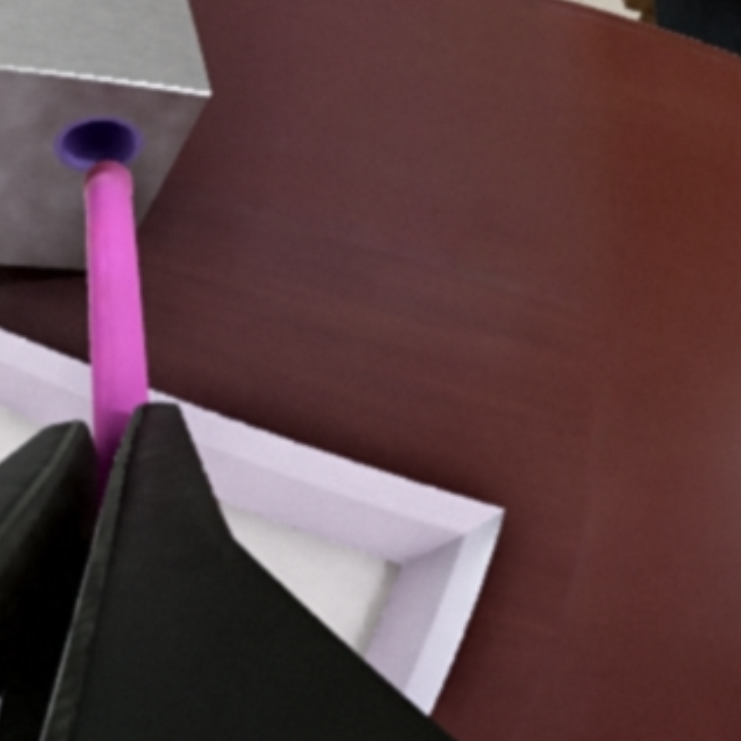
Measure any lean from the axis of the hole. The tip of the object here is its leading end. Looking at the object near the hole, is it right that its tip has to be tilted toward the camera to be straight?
Yes
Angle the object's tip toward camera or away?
toward
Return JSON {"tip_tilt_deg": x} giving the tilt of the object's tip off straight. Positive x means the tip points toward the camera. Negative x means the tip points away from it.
{"tip_tilt_deg": -8.0}
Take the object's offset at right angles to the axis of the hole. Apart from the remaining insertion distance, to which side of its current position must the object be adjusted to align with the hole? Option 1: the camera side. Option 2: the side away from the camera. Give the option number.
2
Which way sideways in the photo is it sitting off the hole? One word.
right
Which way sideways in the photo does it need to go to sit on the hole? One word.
left
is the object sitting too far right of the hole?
yes
